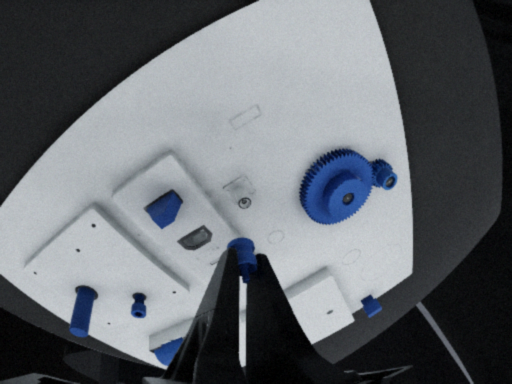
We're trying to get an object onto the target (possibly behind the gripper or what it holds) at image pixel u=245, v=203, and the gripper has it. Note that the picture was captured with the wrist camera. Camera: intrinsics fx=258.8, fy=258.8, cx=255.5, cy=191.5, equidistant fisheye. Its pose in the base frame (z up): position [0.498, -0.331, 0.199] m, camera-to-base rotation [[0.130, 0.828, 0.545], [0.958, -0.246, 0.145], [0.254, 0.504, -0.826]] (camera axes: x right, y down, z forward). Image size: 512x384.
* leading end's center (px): (240, 245)
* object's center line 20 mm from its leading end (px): (245, 277)
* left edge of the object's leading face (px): (227, 249)
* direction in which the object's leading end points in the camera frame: [-0.17, -0.64, 0.75]
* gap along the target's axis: 32.8 mm
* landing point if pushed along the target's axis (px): (229, 211)
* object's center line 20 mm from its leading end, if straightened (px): (249, 273)

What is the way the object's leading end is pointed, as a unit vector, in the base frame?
[-0.14, 0.10, -0.98]

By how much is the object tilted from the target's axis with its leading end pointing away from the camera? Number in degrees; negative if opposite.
-8

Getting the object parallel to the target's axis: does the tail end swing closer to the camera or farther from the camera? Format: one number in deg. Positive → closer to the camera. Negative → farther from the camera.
8

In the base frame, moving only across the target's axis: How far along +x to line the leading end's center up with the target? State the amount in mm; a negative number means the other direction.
-2.6

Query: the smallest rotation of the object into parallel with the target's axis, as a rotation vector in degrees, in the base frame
[-6, -8, 0]

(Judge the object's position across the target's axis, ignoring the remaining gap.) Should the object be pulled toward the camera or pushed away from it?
pulled

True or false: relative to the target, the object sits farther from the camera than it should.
True

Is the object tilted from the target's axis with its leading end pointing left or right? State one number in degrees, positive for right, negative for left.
7

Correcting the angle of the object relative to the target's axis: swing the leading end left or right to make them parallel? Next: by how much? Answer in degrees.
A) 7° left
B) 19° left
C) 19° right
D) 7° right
A

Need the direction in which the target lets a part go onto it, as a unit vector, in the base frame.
[0.00, 0.00, -1.00]

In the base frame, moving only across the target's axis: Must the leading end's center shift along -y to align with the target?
no
